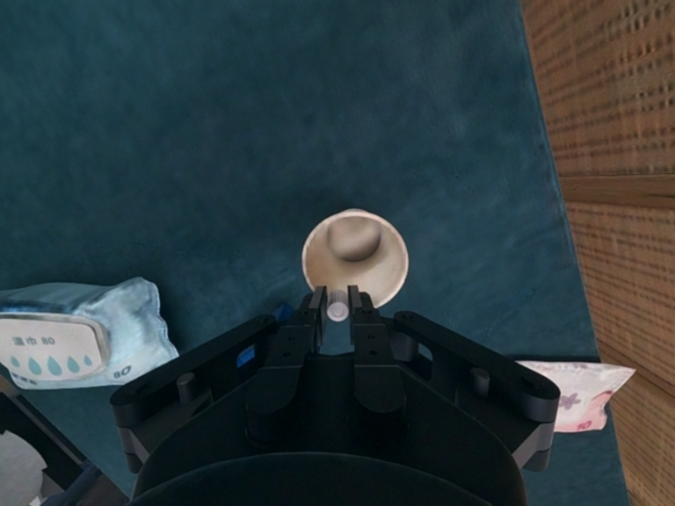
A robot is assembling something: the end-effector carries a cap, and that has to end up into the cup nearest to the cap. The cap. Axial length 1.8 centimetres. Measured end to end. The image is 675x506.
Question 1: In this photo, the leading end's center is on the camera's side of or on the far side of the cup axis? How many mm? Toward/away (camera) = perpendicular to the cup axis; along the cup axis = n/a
24.2 mm to the far side
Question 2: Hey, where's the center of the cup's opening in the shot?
(354,265)
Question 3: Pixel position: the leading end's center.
(338,298)
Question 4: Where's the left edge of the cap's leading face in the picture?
(327,298)
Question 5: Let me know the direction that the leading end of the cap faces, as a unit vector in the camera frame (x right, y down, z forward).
[0.01, -0.29, 0.96]
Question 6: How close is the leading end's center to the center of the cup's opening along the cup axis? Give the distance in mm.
3.0 mm
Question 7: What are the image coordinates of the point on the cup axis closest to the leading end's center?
(354,266)
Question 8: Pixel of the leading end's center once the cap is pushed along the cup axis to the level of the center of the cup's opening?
(338,296)
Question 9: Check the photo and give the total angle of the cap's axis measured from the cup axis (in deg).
2
